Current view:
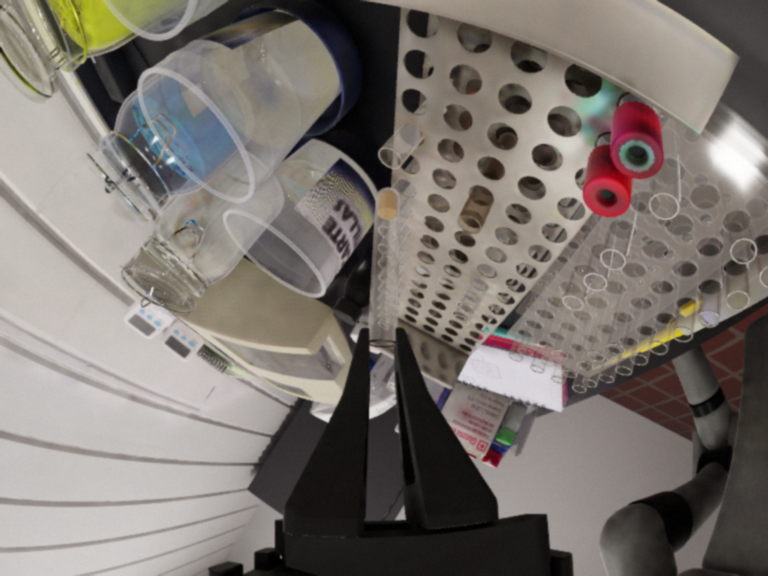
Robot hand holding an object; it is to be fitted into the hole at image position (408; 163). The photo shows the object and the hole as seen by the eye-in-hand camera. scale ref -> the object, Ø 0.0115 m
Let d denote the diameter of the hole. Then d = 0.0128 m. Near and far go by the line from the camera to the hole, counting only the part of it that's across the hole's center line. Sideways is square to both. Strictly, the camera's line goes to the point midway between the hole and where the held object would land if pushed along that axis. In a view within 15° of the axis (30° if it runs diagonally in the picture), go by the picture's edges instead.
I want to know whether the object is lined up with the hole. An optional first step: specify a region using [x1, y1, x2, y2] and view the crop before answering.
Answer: [290, 140, 460, 310]
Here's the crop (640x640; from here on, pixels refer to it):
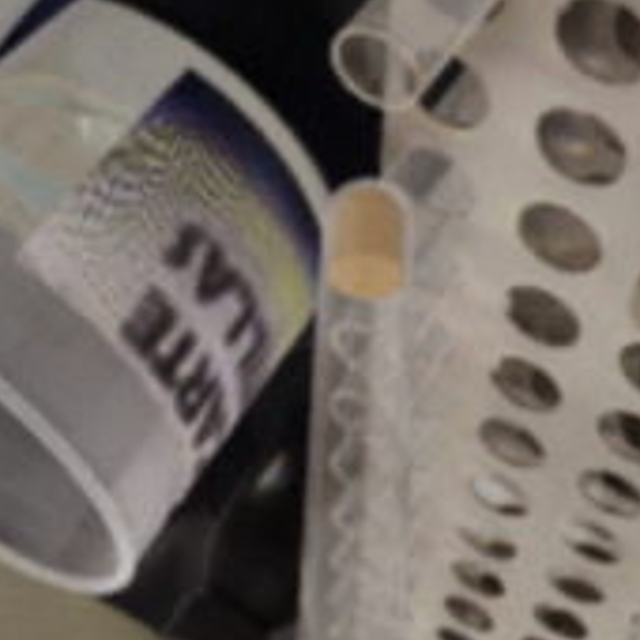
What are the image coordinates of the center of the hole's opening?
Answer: (445, 89)
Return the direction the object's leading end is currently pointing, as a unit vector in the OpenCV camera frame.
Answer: [0.04, -0.92, 0.38]
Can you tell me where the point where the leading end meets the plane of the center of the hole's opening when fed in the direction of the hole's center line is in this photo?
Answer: (425, 117)
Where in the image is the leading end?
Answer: (369, 188)
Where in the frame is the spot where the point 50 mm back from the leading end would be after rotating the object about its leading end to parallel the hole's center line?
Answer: (147, 481)
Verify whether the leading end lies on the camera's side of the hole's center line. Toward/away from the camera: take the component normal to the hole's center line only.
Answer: no
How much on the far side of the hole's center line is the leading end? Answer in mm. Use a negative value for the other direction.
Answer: 6.9
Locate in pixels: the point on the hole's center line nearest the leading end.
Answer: (388, 161)
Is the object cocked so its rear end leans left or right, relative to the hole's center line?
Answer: right
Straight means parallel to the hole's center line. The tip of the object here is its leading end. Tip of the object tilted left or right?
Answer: Left
